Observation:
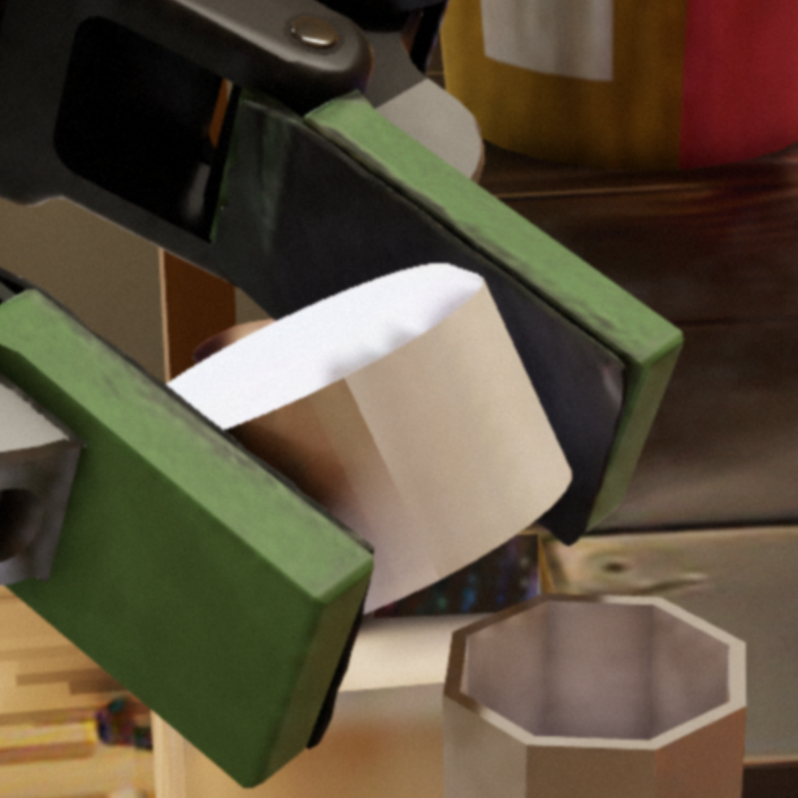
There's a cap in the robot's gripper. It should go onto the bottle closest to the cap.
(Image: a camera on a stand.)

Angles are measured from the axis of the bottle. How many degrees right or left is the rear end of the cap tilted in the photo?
24.7° left.
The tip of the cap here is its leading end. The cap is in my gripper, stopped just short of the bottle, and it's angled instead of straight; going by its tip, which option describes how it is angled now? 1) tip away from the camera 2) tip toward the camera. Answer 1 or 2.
2
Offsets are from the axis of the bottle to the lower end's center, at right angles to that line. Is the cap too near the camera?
No
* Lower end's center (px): (397, 552)
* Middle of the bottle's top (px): (595, 668)
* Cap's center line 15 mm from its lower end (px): (322, 396)
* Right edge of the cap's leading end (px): (572, 475)
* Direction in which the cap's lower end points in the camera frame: [0.41, 0.87, 0.26]
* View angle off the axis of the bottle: 59.3°
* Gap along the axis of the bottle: 0.0083 m
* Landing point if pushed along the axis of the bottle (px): (398, 635)
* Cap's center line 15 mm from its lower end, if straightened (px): (395, 394)
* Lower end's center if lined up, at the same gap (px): (598, 583)
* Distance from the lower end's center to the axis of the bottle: 0.0180 m
